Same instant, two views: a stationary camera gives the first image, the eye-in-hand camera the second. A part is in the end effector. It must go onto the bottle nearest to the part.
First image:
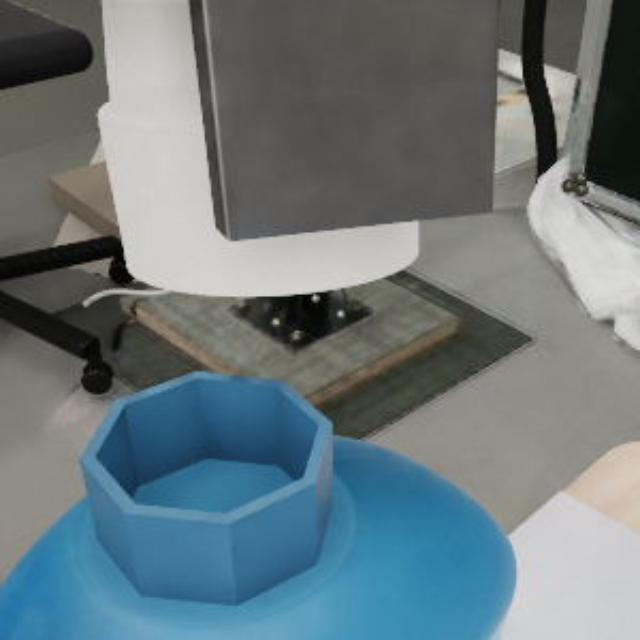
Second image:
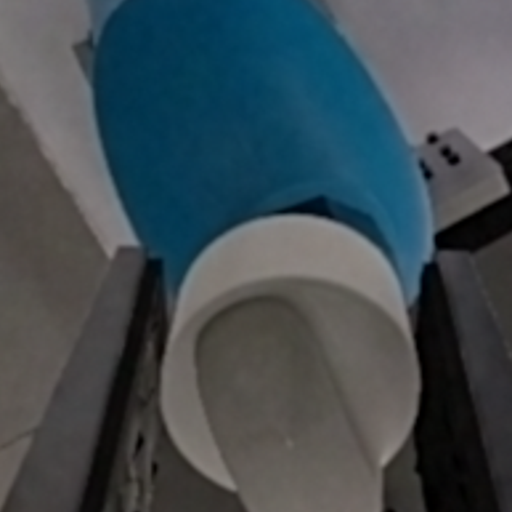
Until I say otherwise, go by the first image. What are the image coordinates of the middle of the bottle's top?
(211, 439)
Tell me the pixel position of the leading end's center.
(276, 252)
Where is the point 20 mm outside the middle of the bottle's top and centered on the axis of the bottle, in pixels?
(194, 278)
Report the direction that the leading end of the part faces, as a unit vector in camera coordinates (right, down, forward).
[0.00, 0.90, 0.43]
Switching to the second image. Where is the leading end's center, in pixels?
(291, 317)
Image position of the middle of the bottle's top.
(330, 308)
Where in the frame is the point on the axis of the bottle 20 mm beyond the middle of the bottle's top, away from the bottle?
(367, 392)
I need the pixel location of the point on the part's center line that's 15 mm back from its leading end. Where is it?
(290, 390)
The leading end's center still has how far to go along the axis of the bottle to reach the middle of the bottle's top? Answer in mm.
15.8 mm
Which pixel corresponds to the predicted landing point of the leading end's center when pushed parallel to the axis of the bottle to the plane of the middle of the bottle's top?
(267, 255)
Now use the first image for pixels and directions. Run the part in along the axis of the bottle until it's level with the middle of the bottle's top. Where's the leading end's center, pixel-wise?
(281, 369)
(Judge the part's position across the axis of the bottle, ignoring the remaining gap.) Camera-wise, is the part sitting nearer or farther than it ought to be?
farther
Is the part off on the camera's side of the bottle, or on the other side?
the other side
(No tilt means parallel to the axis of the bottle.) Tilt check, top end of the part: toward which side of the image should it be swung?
Right
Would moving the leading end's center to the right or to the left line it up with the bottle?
Left
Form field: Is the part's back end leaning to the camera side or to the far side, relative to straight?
The back end leans 13° to the far side.
